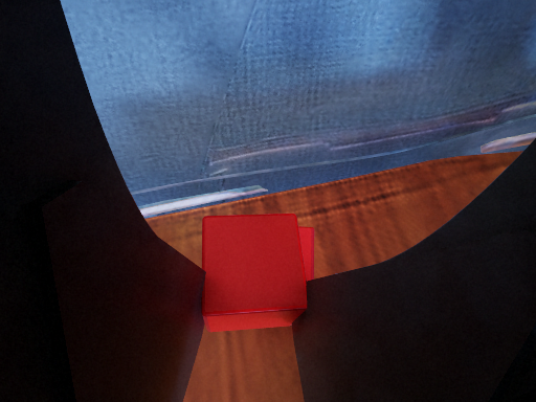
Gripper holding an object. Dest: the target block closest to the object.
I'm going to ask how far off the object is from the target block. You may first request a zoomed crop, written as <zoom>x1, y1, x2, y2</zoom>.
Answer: <zoom>70, 112, 360, 402</zoom>
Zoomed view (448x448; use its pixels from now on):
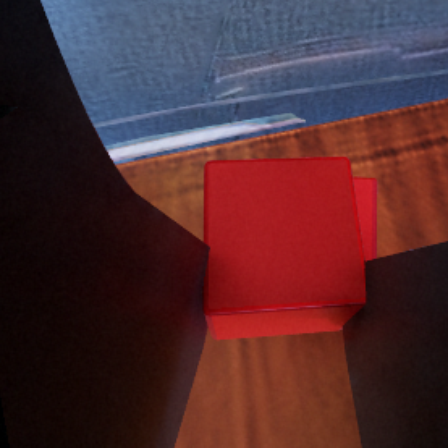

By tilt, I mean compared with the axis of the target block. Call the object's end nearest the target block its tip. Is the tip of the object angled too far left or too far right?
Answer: Too far left

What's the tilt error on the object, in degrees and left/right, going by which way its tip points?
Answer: 9.0° left

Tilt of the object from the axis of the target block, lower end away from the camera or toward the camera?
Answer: Away

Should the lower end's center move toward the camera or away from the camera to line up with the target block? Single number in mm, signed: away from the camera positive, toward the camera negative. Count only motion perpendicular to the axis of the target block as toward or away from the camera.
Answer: 15.8

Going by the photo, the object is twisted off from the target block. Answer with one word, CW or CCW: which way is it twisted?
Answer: CCW

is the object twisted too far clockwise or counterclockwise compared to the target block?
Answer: counterclockwise

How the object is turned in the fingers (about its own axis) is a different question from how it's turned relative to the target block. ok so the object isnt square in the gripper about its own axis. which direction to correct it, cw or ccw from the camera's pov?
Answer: cw
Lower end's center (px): [274, 269]
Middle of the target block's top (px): [324, 220]
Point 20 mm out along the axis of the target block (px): [321, 187]
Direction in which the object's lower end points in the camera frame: [-0.11, 0.49, 0.86]
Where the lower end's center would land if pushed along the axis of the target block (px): [280, 287]
